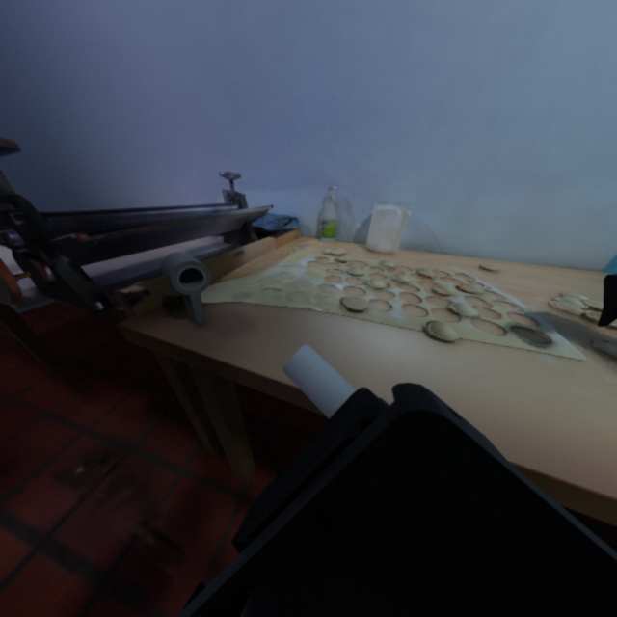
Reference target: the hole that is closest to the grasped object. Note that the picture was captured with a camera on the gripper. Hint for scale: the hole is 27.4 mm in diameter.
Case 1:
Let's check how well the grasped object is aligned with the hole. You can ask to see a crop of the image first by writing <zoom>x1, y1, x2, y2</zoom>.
<zoom>130, 230, 360, 460</zoom>
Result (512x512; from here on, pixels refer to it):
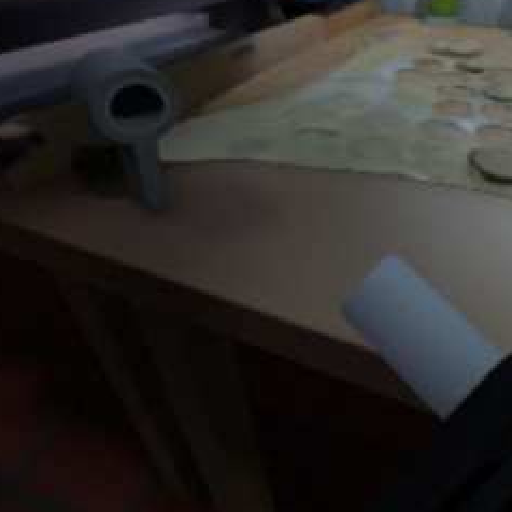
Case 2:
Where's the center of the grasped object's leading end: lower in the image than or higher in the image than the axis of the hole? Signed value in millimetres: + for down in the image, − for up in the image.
-2.3
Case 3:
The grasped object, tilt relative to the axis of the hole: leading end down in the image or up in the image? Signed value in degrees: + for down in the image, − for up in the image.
-21
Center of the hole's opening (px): (138, 107)
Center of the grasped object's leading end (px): (368, 283)
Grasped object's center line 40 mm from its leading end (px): (468, 381)
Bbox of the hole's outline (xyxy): [109, 83, 164, 130]
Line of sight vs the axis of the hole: 24 degrees
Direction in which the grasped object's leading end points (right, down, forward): [-0.73, -0.63, 0.27]
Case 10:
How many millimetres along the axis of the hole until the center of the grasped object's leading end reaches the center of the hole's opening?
Unclear at this size: probably 178 to 208 mm. A closer look would help.
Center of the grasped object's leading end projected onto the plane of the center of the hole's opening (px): (149, 100)
